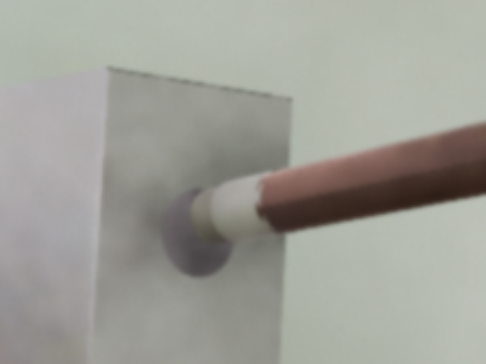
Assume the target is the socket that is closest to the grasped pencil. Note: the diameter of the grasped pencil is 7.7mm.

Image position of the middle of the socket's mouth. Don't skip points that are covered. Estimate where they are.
(198, 233)

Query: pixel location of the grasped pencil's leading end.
(209, 217)

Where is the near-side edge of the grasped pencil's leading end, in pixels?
(186, 218)

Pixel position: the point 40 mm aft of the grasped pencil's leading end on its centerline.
(420, 171)

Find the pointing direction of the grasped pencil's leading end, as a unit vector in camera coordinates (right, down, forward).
[-0.61, 0.14, 0.78]

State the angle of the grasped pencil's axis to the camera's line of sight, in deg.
35 deg

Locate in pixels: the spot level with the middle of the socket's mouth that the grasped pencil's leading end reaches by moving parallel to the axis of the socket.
(186, 219)

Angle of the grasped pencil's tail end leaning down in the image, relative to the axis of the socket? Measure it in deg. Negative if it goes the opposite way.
-5

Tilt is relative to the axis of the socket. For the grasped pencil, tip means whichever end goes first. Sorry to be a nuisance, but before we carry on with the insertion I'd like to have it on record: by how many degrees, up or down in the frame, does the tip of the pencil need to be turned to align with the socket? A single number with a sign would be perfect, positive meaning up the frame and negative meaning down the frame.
+5°

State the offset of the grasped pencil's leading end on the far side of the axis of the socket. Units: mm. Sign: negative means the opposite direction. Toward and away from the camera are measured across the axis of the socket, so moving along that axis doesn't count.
-1.9

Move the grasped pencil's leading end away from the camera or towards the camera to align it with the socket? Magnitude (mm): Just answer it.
away, 1.9 mm
